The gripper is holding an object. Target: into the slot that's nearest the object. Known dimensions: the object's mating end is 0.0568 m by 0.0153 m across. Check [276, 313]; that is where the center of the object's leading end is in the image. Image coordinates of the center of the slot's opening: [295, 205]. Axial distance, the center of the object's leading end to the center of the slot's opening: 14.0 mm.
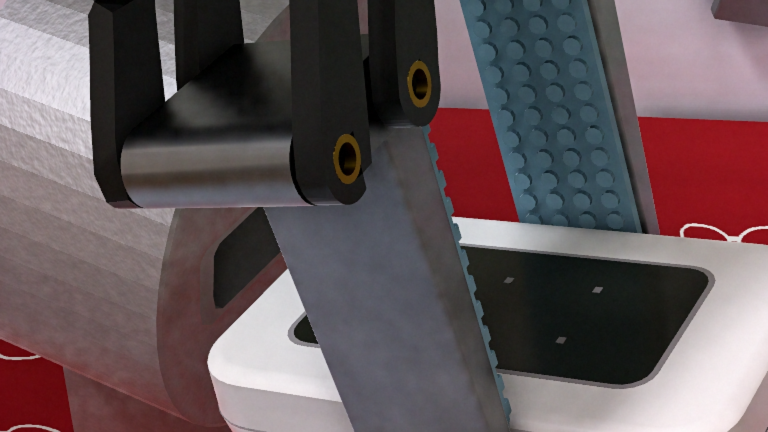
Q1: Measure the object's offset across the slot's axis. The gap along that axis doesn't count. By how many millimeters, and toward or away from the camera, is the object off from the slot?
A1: 22.2 mm toward the camera.

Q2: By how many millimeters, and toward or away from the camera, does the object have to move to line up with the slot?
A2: 22.2 mm away from the camera.

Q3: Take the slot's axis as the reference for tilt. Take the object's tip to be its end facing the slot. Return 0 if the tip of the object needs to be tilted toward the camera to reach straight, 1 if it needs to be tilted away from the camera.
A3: 0

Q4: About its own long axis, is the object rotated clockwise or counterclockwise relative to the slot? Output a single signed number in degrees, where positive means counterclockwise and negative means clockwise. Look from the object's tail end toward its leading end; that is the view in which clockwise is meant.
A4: 0

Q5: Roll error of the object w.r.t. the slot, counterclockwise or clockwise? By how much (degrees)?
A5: 0 deg

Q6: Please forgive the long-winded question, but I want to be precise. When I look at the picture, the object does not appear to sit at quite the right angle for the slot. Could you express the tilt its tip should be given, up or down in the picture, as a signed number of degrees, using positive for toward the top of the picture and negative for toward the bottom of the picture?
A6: +13°

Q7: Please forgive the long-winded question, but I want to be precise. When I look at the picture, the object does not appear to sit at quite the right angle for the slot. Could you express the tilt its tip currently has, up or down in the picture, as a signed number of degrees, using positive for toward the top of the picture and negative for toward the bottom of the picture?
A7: -13°
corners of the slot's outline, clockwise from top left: [213, 247], [369, 103], [365, 168], [213, 317]
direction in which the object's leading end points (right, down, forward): [-0.86, -0.08, 0.50]
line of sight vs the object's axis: 57 deg
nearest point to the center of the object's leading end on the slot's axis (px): [358, 228]
